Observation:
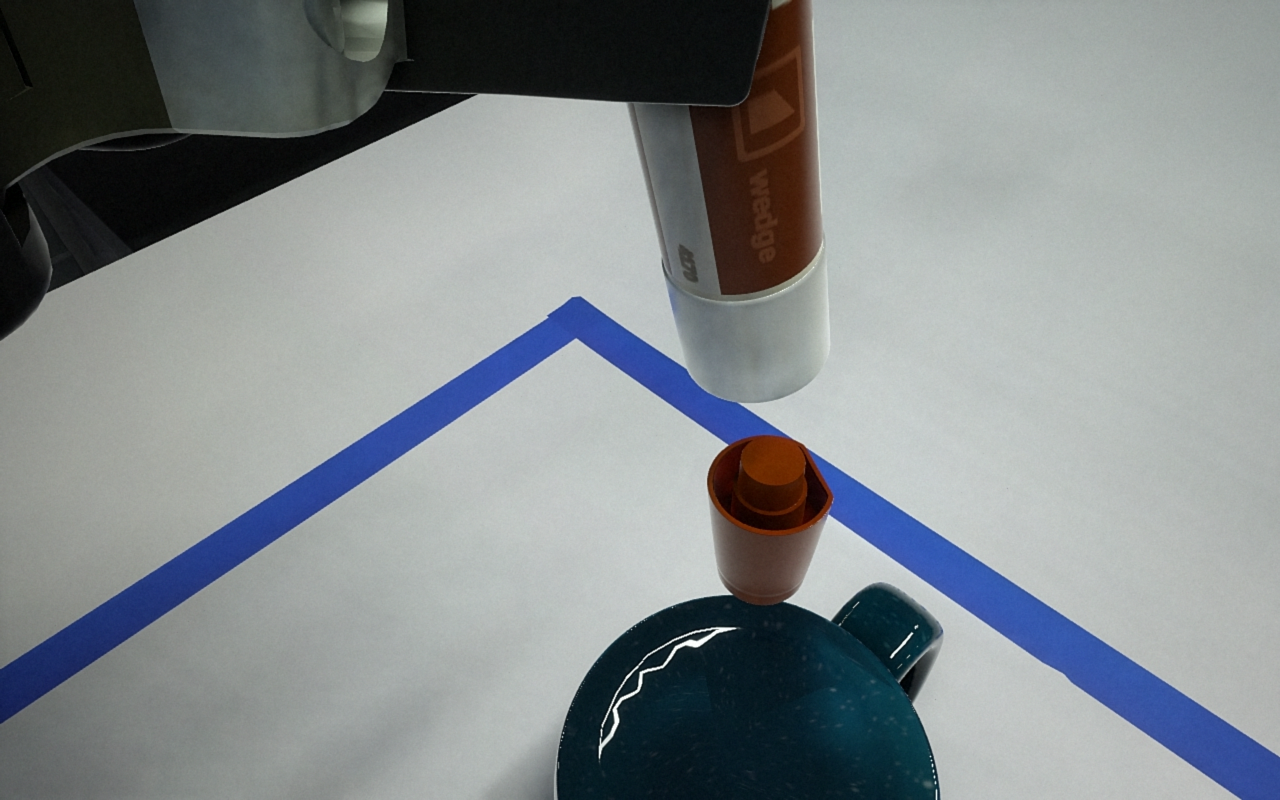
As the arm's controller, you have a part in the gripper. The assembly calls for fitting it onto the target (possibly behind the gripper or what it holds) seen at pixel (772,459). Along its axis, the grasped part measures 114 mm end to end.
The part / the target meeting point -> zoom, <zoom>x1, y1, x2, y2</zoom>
<zoom>510, 60, 1050, 600</zoom>
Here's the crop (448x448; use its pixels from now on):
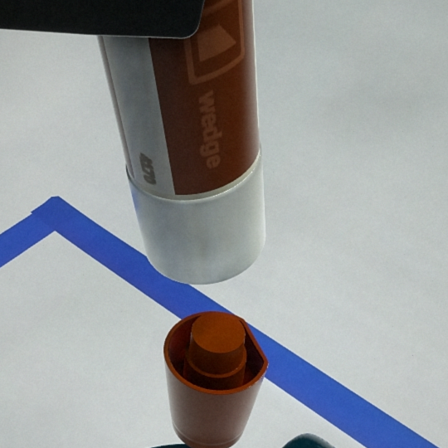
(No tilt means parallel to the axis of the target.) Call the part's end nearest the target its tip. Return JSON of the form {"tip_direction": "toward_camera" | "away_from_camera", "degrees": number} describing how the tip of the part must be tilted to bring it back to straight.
{"tip_direction": "toward_camera", "degrees": 5}
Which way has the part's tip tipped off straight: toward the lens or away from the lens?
Away from the lens, by 5°.
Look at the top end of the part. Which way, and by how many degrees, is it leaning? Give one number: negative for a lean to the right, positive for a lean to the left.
+8°
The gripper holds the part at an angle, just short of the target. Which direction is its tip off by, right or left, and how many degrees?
Right, 8 degrees
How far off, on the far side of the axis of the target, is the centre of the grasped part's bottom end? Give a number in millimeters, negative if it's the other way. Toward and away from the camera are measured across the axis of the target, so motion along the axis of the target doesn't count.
-1.7
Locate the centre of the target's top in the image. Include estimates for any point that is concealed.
(218, 331)
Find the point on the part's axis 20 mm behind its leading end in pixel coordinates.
(189, 132)
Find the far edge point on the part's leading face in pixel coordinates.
(208, 196)
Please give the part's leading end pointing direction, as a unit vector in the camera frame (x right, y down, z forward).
[0.20, 0.63, 0.75]
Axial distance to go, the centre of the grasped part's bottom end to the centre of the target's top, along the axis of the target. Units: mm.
23.0 mm
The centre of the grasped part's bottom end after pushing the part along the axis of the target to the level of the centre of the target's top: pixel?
(196, 337)
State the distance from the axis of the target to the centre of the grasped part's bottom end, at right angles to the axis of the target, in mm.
4.0
